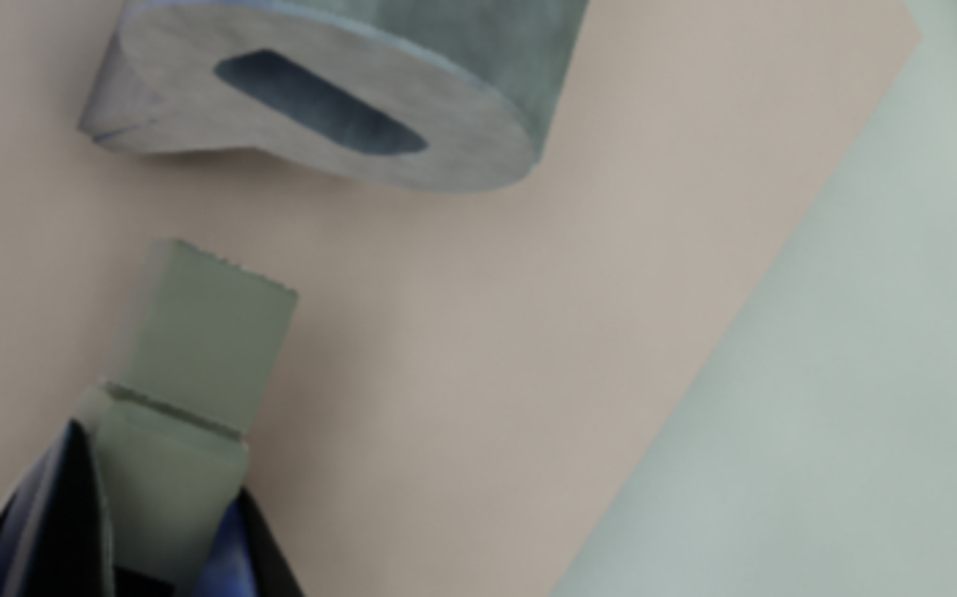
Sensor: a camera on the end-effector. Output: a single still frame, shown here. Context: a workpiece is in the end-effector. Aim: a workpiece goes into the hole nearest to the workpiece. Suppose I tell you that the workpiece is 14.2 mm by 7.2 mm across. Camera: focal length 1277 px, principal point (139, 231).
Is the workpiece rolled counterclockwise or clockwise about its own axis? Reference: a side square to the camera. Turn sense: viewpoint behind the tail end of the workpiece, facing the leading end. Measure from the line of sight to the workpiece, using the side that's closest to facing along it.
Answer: Clockwise
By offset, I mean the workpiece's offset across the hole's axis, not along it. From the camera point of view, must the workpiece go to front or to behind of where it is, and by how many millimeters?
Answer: To front, 3.1 mm
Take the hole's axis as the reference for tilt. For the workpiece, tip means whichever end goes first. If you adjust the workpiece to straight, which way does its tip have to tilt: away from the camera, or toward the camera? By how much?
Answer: Away from the camera, 5 degrees
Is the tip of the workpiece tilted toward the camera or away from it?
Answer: toward
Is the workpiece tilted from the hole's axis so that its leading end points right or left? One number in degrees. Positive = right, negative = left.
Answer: 2
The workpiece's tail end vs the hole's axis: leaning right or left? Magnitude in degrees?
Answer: Left, 2°
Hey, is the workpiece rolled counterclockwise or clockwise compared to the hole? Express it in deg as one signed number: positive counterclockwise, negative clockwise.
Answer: 2
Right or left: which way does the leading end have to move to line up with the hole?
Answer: Right
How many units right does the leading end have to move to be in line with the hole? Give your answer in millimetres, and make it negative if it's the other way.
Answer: 2.9
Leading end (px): (227, 263)
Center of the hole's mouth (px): (320, 107)
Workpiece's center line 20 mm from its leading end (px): (134, 506)
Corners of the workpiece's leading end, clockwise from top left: (150, 233), (175, 236), (303, 293), (275, 288)
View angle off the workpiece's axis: 84°
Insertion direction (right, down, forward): [0.34, -0.92, 0.19]
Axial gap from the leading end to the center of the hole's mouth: 13.4 mm
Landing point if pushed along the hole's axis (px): (281, 108)
